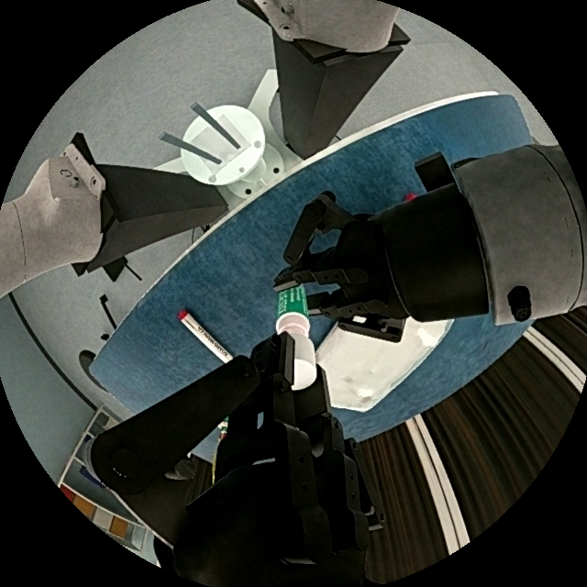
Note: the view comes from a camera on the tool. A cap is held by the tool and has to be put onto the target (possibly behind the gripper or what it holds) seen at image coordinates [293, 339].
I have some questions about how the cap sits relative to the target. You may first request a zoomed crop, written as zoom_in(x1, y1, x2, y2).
zoom_in(250, 290, 350, 390)
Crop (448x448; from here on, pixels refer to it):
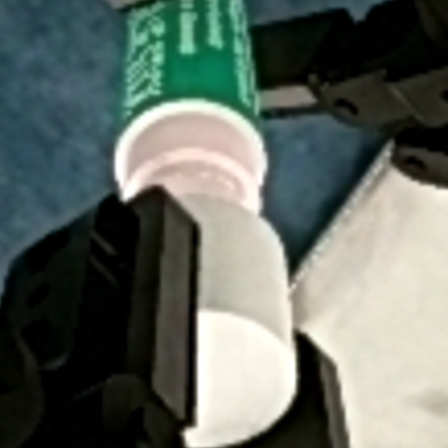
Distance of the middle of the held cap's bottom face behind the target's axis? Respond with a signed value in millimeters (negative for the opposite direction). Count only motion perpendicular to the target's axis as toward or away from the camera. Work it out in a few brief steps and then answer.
Leading end at (193,267), target at (191,224)
Gap along the axis ≈ 13.2 mm
Pushed straight on, it lands at (192,213)
Its miss has a component of 10.5 px toward the viewer
Scale that way ≈ 5.09 px/mm
Offset = 10.5 / 5.09 = 2.1 mm
Final answer: -2.1
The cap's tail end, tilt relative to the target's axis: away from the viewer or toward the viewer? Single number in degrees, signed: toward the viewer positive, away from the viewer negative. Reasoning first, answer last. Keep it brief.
If it were straight, the cap would be seen about 40° from end-on
It's seen about 39° from end-on
Its tail end leans 40 - 39 = 1° toward the viewer, so its leading end points away from the viewer
Final answer: 1
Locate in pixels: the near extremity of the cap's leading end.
(192,192)
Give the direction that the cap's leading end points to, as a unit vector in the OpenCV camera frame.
[0.00, -0.40, 0.92]
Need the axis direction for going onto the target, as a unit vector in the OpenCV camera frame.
[-0.01, -0.42, 0.91]
